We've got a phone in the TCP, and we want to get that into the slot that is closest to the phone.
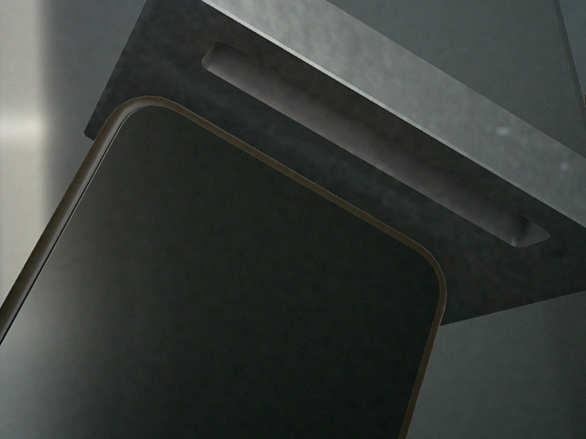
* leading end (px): (295, 180)
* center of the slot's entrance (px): (378, 151)
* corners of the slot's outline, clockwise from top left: (217, 37), (556, 236), (518, 249), (198, 64)
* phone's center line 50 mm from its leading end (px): (196, 414)
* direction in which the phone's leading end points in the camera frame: [0.38, -0.82, 0.42]
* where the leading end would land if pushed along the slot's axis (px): (311, 140)
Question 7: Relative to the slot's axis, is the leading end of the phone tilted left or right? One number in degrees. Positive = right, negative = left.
0.3
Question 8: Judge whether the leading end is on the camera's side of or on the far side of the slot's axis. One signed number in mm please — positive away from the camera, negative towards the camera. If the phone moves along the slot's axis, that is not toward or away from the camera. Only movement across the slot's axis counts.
5.4
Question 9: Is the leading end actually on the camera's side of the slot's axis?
no
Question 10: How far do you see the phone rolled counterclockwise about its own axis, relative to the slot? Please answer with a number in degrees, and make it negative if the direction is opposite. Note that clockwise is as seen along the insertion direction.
-1.3
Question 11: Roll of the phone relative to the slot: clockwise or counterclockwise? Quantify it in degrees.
clockwise, 1.3 deg
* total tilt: 0.3 deg
